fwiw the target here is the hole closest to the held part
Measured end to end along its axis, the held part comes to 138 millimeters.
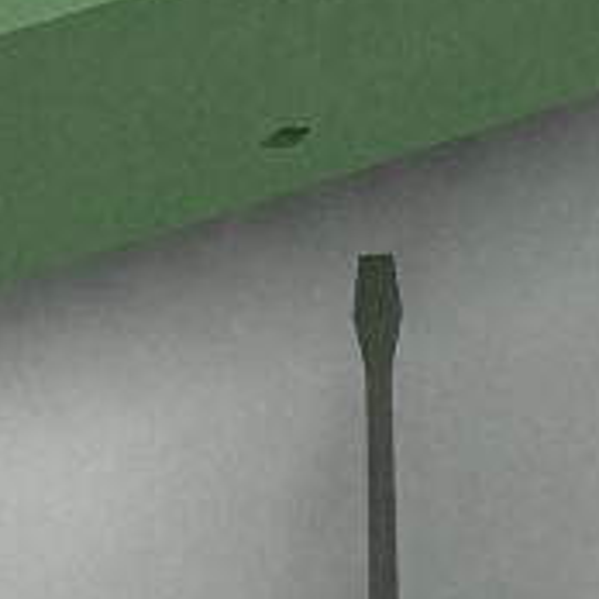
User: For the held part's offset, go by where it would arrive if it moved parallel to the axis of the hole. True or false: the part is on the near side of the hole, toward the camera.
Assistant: False

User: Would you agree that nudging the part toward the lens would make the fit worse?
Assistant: No

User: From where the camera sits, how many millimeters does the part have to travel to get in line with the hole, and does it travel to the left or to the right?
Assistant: 5.0 mm, to the left

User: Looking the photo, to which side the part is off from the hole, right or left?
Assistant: Right

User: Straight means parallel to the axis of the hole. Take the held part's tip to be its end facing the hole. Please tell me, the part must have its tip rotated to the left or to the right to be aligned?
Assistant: To the left.

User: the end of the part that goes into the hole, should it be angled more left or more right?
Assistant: left

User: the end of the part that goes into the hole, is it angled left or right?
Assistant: right
